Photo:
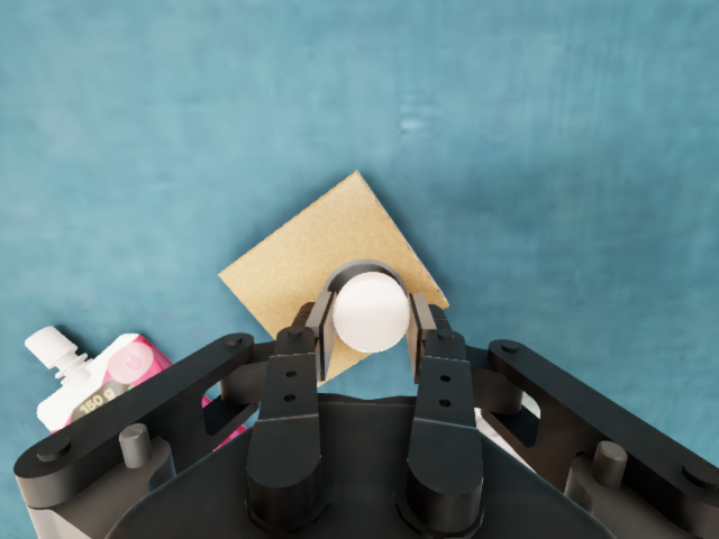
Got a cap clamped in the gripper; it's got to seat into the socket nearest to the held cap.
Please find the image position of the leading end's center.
(371, 305)
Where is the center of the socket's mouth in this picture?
(364, 300)
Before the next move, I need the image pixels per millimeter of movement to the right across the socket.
2.1
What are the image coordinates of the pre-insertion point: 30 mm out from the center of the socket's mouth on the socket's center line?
(363, 328)
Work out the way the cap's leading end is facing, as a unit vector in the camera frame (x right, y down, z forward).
[0.03, -0.11, 0.99]
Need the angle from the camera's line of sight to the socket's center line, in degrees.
23°
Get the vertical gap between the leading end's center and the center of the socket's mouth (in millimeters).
6 mm
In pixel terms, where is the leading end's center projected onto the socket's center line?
(364, 304)
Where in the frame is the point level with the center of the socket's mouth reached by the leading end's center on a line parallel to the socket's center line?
(370, 300)
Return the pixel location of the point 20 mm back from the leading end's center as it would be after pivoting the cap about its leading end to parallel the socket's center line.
(371, 325)
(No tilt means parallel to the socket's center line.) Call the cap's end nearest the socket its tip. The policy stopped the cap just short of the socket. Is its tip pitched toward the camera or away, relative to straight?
Its tip is pitched away from the camera.
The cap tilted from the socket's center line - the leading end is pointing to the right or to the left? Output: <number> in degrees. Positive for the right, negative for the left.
+1
